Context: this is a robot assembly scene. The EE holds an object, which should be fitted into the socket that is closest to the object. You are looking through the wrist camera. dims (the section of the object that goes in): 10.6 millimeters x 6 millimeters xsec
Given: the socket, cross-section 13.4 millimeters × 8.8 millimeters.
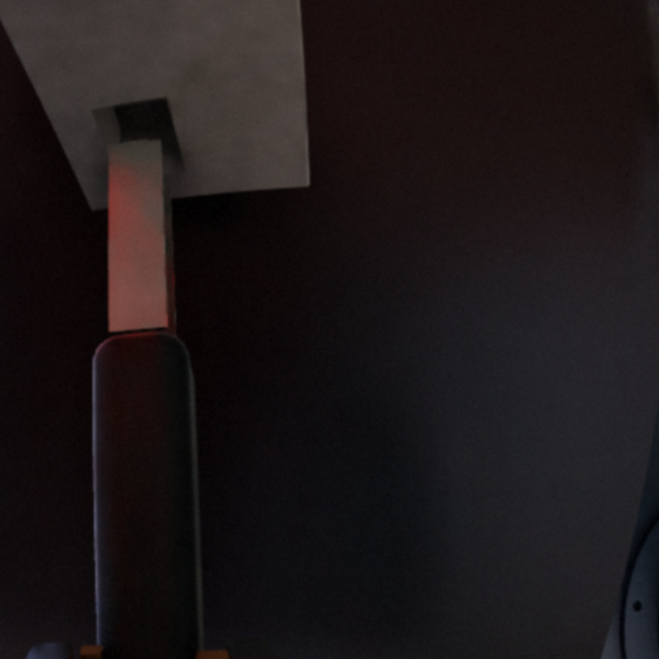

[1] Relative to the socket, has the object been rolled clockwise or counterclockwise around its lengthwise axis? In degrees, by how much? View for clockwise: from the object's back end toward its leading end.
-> clockwise, 4 degrees

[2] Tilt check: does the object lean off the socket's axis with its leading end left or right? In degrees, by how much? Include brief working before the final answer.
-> Leading end at (141, 165)
50 mm back along its center line: (151, 559)
If it were straight, that would be at (141, 549)
The difference has a component of 10.4 px right
At about 10.09 px/mm, that's 10.4 / 10.09 = 1.0 mm
Its back end leans asin(1.0 / 50) = 1° that way, so its leading end points left
Answer: left, 1 degree

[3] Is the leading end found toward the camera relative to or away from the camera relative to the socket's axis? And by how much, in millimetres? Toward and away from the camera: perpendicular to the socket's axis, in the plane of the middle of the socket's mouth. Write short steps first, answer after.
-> Leading end at (141, 165), socket at (140, 141)
Gap along the axis ≈ 2.3 mm
Pushed straight in, it lands at (141, 153)
Its miss has a component of 12.1 px away from the camera
Scale that way ≈ 5.48 px/mm
Offset = 12.1 / 5.48 = 2.2 mm
Answer: away, 2.2 mm

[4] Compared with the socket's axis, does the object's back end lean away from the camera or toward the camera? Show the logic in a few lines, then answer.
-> If it were straight, the object would be seen about 44° from end-on
It's seen about 51° from end-on
Its back end leans 51 - 44 = 7° away from the camera, so its leading end points toward the camera
Answer: away

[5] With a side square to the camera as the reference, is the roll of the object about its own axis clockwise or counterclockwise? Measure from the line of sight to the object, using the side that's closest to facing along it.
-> counterclockwise

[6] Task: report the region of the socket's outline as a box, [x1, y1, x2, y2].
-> [90, 97, 186, 181]

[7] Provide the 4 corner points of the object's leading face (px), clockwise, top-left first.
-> (109, 142), (160, 136), (170, 186), (124, 191)

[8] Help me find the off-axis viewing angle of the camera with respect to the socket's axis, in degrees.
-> 42 degrees

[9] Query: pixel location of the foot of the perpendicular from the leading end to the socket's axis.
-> (140, 153)

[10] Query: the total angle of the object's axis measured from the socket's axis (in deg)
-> 6 degrees

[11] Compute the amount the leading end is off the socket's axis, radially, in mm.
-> 2.2 mm
